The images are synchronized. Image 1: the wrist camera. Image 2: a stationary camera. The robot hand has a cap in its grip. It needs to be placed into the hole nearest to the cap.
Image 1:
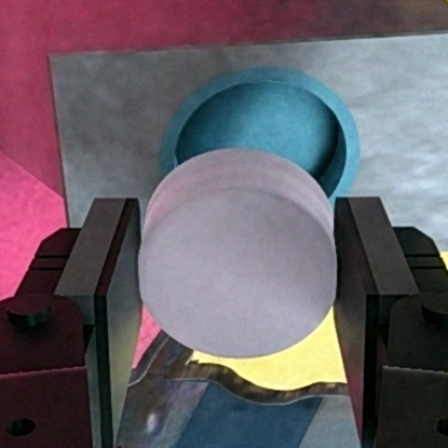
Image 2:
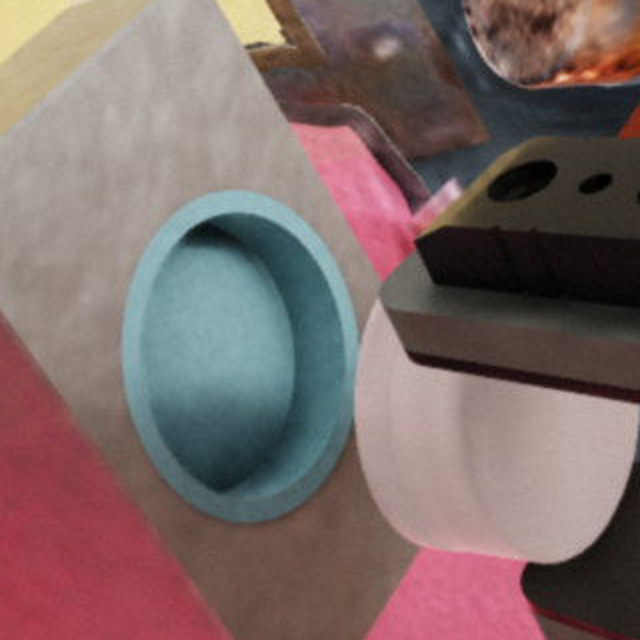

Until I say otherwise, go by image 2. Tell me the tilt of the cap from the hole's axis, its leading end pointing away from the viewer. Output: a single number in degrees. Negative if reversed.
-4

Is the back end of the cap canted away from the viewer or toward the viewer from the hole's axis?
Away

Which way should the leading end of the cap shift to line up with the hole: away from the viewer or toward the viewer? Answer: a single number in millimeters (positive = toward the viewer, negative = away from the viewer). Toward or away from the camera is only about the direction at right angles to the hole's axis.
3

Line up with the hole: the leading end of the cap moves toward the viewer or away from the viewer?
Toward

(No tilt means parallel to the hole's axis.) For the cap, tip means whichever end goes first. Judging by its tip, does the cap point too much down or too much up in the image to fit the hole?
up

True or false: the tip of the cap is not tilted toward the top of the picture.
False

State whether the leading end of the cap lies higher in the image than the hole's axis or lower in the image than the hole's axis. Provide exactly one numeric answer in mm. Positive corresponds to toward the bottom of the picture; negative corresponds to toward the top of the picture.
6

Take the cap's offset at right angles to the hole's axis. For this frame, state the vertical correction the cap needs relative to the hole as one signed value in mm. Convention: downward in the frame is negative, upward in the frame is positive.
+6 mm

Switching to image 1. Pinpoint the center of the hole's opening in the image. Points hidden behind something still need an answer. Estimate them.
(260, 158)

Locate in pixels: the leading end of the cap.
(239, 230)

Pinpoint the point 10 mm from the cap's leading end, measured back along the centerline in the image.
(237, 264)

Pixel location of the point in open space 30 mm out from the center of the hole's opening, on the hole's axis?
(279, 245)

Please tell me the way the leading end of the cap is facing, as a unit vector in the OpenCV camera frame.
[0.05, -0.45, 0.89]

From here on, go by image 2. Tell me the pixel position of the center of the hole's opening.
(249, 354)

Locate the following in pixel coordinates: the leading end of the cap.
(446, 394)

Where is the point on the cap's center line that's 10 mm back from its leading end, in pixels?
(527, 399)

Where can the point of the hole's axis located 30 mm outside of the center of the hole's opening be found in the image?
(449, 339)

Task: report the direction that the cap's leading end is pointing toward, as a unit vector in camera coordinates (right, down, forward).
[-0.74, 0.02, 0.67]

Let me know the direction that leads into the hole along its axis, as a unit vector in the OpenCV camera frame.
[-0.69, 0.12, 0.71]

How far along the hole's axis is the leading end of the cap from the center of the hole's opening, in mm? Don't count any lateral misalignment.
27 mm

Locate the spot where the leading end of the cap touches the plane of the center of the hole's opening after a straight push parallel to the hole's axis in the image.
(270, 401)

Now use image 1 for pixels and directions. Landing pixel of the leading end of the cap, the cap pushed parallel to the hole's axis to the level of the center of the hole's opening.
(227, 155)
